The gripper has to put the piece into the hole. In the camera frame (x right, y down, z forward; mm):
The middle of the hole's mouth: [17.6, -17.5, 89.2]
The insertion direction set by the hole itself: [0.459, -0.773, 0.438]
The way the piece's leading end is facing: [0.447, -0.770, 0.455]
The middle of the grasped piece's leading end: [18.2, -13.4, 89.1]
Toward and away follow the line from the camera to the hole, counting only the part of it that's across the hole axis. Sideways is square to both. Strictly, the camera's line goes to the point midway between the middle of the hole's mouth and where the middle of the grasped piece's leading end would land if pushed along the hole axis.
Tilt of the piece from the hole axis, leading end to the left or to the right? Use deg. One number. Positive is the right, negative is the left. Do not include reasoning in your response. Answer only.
-1
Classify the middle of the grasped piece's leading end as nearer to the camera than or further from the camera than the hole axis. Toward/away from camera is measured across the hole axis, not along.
further
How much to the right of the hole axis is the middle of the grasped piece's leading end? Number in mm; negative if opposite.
2.5
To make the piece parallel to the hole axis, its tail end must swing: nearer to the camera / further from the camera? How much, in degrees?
further, 1°
